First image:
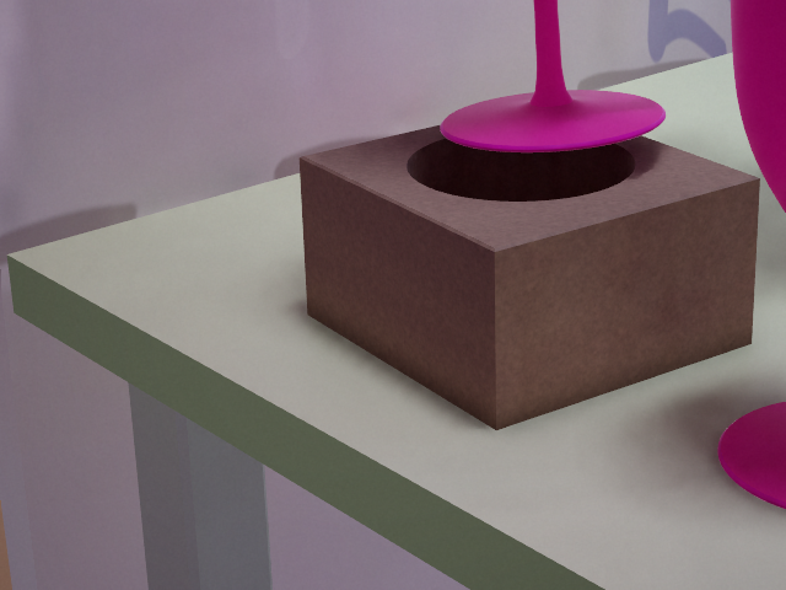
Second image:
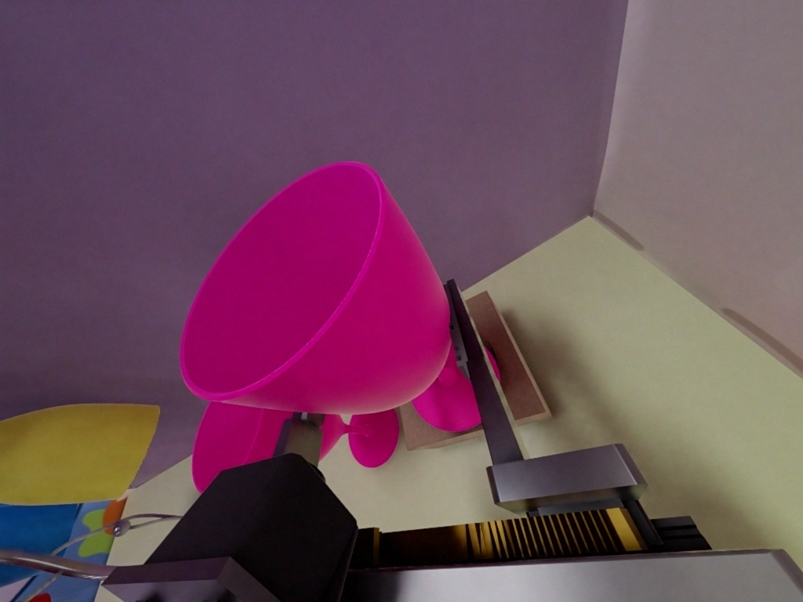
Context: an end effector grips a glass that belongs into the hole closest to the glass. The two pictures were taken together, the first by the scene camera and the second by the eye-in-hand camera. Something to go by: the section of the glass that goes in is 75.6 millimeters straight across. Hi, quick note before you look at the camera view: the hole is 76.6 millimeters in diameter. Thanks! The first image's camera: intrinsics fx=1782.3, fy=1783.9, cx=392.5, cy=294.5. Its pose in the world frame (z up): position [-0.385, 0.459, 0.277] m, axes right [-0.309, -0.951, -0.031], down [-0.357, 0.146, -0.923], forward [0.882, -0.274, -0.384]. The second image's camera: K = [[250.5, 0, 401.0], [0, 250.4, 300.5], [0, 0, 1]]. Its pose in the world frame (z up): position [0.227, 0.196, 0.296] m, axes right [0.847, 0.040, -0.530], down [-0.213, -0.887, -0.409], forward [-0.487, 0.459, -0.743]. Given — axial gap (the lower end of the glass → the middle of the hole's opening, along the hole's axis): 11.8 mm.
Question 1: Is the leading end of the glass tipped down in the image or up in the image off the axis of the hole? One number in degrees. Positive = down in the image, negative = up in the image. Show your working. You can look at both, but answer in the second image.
Leading end at (450, 378)
50 mm back along its center line: (426, 362)
If it were straight, that would be at (421, 365)
The difference has a component of 4.7 px up in the image
At about 1.54 px/mm, that's 4.7 / 1.54 = 3.1 mm
Its tail end leans asin(3.1 / 50) = 4° that way, so its leading end points down in the image
So: 4

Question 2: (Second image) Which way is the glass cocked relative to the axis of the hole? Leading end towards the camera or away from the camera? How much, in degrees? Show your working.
If it were straight, the glass would be seen about 24° from end-on
It's seen about 21° from end-on
Its tail end leans 24 - 21 = 3° towards the camera, so its leading end points away from the camera
So: Away, 3°

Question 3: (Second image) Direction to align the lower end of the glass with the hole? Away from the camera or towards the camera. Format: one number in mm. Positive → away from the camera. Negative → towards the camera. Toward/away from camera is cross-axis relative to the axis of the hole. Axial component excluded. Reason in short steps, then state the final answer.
The second image: leading end at (450, 378), hole at (452, 366)
The first image: leading end at (552, 122), hole at (520, 163)
Let g be the gap along the axis, d the offset away from the second image's camera, and s the offset downward in the second image
s ≈ 9.7 mm
In the second image it looks -3.3 mm out along the axis: 0.42 g + 0.91 d - 0.05 s = -3.3
In the first image it looks 13.4 mm out along the axis: 0.95 g - 0.31 d - 0.04 s = 13.4
Solving: g = 11.7 mm, d = -8.5 mm
So: 8.5

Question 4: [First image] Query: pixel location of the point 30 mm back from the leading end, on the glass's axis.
(547, 34)

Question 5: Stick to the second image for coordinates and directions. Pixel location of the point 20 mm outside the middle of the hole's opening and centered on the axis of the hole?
(442, 361)

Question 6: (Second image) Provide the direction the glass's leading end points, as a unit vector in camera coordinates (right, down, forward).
[0.47, 0.45, 0.76]

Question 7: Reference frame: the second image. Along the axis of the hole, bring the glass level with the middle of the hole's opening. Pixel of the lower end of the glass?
(455, 381)

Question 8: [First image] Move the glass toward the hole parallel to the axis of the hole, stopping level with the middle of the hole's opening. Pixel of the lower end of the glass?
(552, 156)

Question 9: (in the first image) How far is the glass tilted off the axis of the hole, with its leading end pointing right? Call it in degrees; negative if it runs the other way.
3

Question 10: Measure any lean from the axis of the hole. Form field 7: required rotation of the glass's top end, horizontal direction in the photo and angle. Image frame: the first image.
Right, 3°
